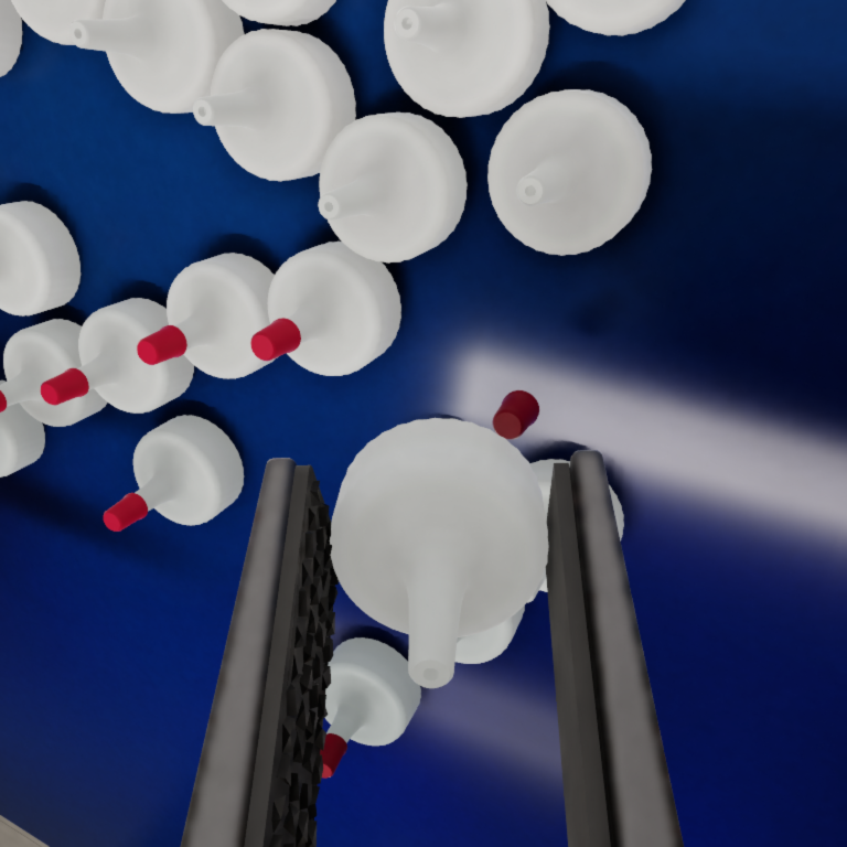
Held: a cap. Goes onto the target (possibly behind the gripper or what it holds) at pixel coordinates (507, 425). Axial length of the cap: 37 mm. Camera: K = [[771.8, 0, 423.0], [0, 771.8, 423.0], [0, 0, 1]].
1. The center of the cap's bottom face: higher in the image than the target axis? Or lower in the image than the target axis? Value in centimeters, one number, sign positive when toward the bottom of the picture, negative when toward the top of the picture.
0.0
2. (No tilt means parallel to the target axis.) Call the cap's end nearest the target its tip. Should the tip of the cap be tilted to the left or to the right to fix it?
The tip should be tilted to the right.
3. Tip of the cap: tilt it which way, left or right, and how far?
19.5° to the right
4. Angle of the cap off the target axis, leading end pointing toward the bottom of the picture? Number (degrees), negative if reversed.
-1.7
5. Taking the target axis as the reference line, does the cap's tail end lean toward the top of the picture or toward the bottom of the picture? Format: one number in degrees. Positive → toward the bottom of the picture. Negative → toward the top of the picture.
1.7
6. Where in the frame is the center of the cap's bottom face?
(440, 508)
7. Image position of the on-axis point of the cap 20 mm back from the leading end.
(436, 584)
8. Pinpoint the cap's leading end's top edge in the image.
(441, 416)
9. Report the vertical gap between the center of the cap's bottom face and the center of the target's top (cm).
3.6 cm
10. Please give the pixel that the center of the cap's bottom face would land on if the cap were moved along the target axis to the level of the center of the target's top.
(505, 424)
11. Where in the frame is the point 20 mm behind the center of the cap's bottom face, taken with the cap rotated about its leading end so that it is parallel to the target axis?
(389, 574)
